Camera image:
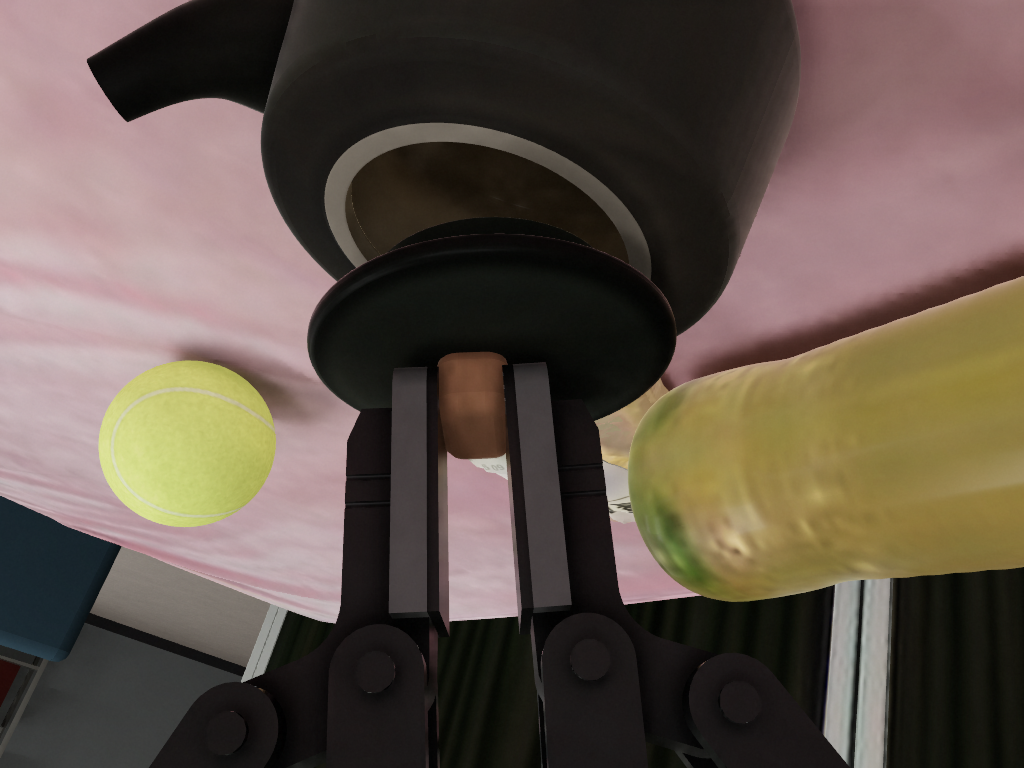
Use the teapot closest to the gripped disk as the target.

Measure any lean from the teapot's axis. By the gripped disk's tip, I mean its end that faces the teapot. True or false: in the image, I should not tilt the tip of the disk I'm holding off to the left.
True
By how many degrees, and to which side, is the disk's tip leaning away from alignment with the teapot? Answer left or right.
15 degrees, left
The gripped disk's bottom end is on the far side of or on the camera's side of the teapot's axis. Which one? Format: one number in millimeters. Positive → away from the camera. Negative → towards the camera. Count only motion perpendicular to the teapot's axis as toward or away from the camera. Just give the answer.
2
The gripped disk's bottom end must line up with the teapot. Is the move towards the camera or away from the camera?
towards
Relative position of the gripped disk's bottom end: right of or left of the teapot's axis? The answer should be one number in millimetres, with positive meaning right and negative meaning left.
3
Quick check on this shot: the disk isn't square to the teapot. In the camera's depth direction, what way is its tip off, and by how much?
Away from the camera, 3°
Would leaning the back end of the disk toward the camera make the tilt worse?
Yes
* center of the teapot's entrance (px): (484, 251)
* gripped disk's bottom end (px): (491, 295)
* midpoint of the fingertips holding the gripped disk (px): (475, 430)
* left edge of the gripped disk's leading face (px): (368, 283)
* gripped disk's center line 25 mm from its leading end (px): (494, 425)
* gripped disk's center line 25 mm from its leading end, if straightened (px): (451, 421)
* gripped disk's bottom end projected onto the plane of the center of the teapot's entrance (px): (501, 263)
